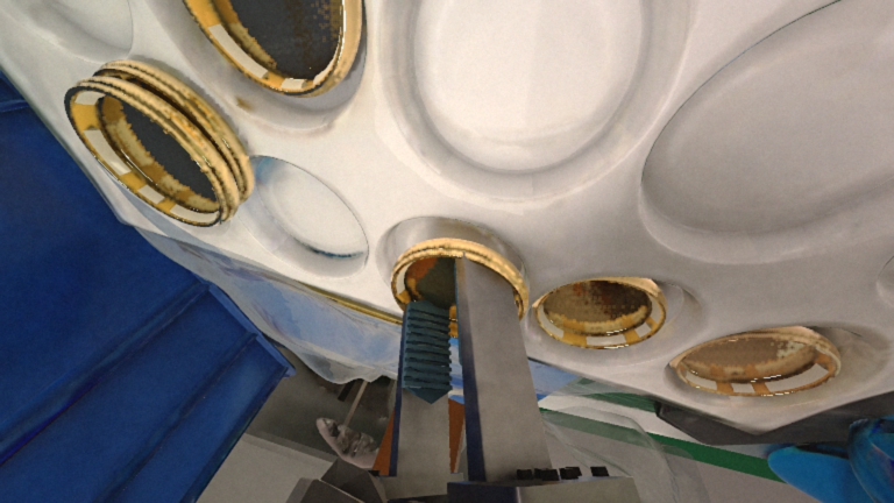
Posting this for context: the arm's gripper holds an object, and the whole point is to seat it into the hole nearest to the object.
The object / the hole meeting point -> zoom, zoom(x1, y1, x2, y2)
zoom(300, 10, 700, 410)
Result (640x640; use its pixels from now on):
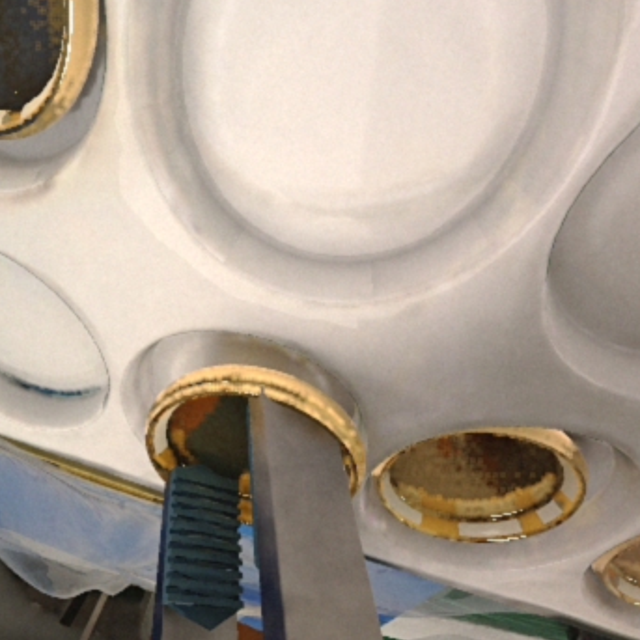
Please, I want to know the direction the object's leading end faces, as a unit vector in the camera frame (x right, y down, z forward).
[0.23, -0.66, 0.71]
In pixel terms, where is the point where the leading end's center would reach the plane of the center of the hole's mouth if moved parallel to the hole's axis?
(260, 420)
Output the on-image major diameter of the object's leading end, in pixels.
211 px
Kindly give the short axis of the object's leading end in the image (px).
134 px
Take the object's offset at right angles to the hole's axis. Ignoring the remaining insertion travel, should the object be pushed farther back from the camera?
Yes.
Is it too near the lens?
Yes
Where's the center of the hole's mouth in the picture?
(237, 429)
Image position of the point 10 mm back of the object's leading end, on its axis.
(247, 467)
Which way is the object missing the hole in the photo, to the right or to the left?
It's missing it to the right.
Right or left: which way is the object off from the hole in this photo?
It's off to the right.
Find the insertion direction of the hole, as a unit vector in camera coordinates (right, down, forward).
[0.25, -0.66, 0.71]
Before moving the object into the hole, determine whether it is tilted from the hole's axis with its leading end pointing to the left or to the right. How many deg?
left, 1°
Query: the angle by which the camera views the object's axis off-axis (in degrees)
51°
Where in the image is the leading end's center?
(254, 442)
